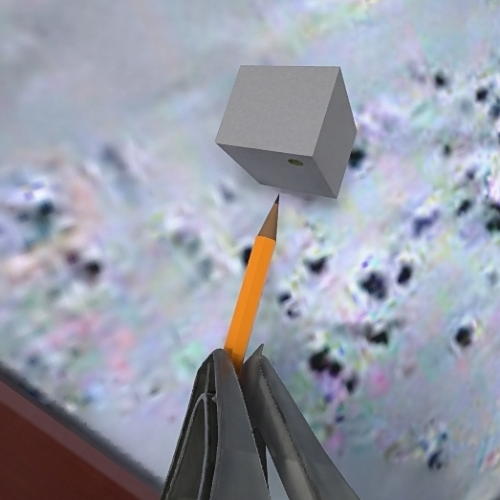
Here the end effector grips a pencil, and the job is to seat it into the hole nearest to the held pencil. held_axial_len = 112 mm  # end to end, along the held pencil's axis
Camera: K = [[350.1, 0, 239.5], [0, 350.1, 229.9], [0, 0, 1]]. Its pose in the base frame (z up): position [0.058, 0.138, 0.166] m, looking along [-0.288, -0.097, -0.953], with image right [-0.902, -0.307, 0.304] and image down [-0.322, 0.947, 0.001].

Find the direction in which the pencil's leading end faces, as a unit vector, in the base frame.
[-0.01, -1.00, -0.10]

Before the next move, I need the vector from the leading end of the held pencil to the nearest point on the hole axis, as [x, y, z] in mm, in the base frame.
[-3.9, 0.0, -3.6]

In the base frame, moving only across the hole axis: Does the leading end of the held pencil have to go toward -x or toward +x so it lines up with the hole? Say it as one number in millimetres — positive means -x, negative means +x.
+3.9

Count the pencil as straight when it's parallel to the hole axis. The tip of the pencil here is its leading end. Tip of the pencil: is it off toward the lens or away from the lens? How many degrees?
Away from the lens, 5°

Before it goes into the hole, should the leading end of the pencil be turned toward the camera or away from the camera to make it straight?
toward

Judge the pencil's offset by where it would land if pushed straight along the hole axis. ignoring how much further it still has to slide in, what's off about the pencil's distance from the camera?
it's too close

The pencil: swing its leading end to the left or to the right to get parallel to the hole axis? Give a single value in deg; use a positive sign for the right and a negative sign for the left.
+2

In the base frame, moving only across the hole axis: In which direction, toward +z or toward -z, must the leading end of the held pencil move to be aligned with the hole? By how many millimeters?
3.6 mm -z

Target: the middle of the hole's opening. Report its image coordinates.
[295, 162]

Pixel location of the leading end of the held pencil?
[279, 193]

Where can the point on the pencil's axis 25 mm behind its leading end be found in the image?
[259, 262]

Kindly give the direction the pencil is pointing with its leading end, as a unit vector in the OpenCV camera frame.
[0.28, -0.94, 0.19]

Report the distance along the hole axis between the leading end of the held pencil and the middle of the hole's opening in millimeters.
14.0 mm

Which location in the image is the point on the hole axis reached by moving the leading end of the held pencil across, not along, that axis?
[284, 198]

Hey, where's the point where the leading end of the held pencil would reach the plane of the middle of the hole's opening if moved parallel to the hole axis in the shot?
[290, 156]
